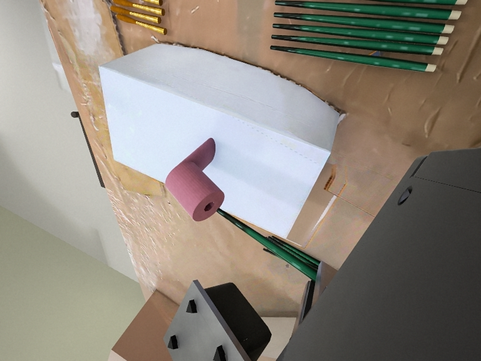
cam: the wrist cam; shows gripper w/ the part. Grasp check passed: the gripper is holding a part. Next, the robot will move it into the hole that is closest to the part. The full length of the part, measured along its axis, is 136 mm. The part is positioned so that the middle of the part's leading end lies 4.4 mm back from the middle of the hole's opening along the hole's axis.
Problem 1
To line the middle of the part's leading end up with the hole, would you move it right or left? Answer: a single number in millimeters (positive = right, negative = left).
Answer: -2.7

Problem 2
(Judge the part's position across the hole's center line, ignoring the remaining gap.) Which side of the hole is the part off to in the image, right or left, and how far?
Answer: Right, 2.7 mm

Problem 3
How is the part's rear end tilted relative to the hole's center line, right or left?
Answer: right

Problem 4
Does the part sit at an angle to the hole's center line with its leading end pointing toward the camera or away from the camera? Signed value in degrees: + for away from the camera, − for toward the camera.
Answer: -6

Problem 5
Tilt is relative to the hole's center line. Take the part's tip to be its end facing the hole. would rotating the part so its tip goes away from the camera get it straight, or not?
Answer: yes

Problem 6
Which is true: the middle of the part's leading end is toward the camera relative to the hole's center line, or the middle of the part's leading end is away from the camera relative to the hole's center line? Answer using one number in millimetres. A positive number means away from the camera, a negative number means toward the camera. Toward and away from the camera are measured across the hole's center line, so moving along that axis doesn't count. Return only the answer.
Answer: +2.3

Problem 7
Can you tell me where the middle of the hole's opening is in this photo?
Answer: (209, 206)

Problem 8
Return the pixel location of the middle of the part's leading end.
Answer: (216, 209)

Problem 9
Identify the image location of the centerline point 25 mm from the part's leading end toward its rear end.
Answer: (245, 228)

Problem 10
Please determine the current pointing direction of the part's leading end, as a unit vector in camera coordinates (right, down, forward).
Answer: [-0.82, -0.49, 0.30]

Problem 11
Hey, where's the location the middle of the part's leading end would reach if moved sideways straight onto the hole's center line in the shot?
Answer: (213, 210)

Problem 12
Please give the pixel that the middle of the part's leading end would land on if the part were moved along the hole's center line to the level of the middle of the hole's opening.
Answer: (212, 205)
